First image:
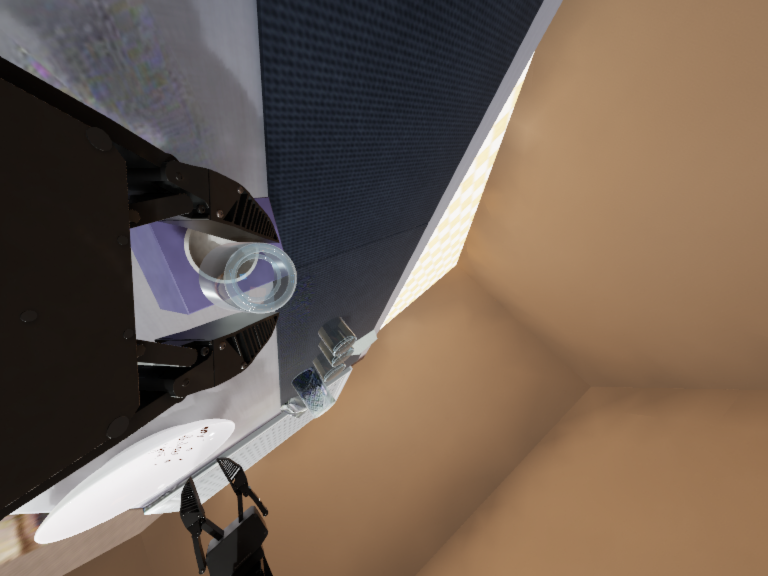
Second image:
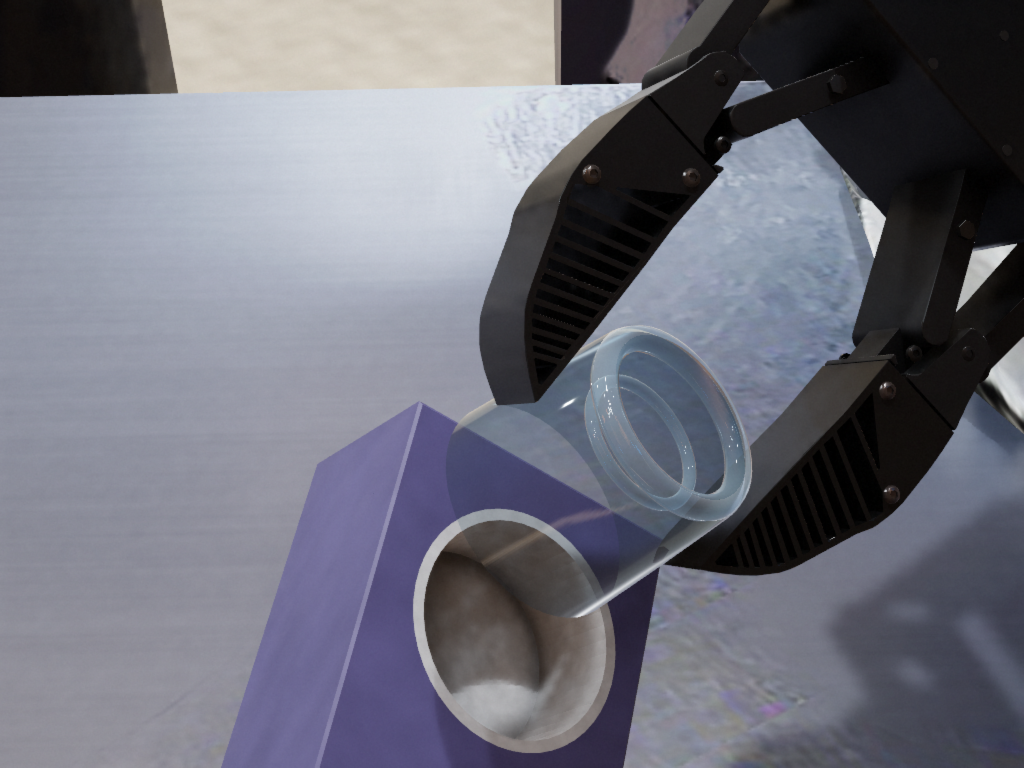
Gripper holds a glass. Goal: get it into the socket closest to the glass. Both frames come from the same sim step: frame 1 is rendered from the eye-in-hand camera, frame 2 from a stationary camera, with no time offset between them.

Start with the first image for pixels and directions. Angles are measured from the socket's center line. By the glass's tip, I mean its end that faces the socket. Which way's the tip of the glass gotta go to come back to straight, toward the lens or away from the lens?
Toward
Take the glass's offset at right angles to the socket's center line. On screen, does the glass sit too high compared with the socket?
No
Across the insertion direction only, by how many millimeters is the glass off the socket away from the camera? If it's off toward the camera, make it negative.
-6.8 mm
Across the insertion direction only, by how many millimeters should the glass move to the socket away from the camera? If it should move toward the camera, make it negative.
+6.8 mm
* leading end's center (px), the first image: [240, 276]
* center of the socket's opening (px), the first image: [226, 248]
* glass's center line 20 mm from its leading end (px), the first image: [250, 277]
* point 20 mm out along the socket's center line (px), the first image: [240, 247]
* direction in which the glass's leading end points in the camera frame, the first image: [-0.74, -0.05, 0.67]
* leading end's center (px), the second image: [535, 508]
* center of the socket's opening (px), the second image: [518, 628]
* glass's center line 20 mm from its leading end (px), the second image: [599, 467]
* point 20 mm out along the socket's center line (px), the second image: [571, 606]
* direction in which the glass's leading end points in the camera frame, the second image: [-0.66, 0.47, 0.59]
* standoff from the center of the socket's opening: 28.3 mm
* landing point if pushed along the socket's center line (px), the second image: [461, 544]
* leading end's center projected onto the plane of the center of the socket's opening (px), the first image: [219, 276]
